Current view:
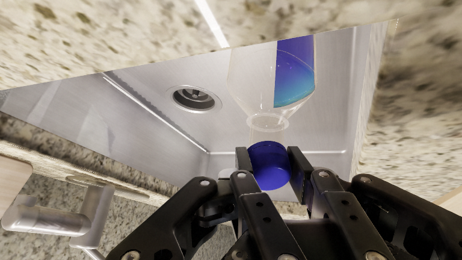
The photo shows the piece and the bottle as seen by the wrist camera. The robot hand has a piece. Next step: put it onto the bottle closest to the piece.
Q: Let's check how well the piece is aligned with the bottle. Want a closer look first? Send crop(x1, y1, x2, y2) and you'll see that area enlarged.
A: crop(220, 120, 320, 220)
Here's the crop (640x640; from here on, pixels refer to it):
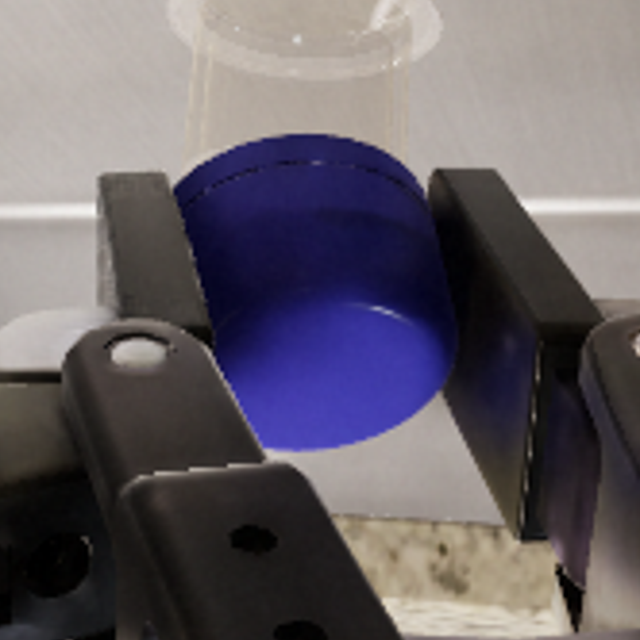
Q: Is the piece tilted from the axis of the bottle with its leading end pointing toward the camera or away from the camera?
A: Away
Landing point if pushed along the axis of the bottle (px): [293, 163]
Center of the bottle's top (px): [291, 185]
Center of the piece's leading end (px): [288, 230]
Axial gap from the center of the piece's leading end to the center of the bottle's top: 0.0078 m
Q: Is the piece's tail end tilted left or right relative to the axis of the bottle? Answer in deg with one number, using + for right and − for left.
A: 11
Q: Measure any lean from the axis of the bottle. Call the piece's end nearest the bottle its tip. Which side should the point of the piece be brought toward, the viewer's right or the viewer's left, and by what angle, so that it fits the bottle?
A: The viewer's right, 11°
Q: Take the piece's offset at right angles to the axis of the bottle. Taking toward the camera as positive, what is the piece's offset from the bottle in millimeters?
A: 7.1 mm
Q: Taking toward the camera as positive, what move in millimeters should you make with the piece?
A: -7.1 mm
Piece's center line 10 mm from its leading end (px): [302, 303]
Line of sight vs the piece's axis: 49 degrees
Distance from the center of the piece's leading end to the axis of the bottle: 0.0071 m
